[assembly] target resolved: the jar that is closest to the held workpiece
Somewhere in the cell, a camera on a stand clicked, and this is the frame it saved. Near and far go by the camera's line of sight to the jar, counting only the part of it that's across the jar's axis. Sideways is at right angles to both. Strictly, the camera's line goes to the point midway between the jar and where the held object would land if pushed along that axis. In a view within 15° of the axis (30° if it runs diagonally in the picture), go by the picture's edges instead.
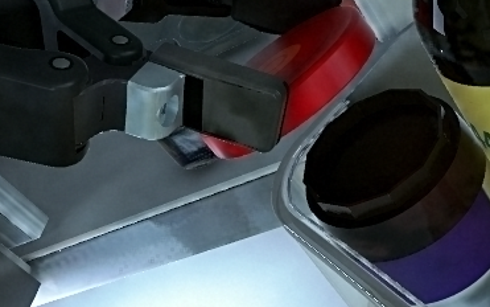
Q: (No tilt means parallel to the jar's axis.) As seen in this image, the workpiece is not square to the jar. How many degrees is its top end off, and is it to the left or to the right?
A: 2 degrees, to the left
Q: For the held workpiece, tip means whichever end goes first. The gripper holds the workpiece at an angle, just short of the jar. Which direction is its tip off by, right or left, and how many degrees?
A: Right, 2 degrees
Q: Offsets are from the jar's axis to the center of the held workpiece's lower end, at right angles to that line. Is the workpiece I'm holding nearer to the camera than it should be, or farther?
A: It's nearer than it should be.
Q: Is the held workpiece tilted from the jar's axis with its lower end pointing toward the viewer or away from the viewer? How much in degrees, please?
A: Toward, 13°
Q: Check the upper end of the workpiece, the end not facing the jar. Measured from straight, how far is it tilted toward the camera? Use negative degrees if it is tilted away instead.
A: -13°
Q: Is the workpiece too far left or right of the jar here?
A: left
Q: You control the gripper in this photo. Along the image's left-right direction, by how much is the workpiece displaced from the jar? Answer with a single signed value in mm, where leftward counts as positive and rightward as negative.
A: +11.1 mm
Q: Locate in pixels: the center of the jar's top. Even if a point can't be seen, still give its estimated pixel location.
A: (370, 143)
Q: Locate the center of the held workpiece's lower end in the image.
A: (294, 91)
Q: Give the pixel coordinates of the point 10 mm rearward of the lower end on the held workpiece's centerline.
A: (275, 67)
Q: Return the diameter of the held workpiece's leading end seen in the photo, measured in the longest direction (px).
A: 200 px
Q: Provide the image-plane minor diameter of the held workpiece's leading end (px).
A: 55 px
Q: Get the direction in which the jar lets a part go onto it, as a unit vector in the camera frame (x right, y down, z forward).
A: [0.48, 0.68, 0.55]
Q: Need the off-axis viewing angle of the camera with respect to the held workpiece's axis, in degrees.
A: 74°
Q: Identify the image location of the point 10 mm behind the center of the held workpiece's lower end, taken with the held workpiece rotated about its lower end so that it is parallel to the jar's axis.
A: (277, 68)
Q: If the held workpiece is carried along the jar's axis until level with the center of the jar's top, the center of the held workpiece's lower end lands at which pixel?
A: (350, 169)
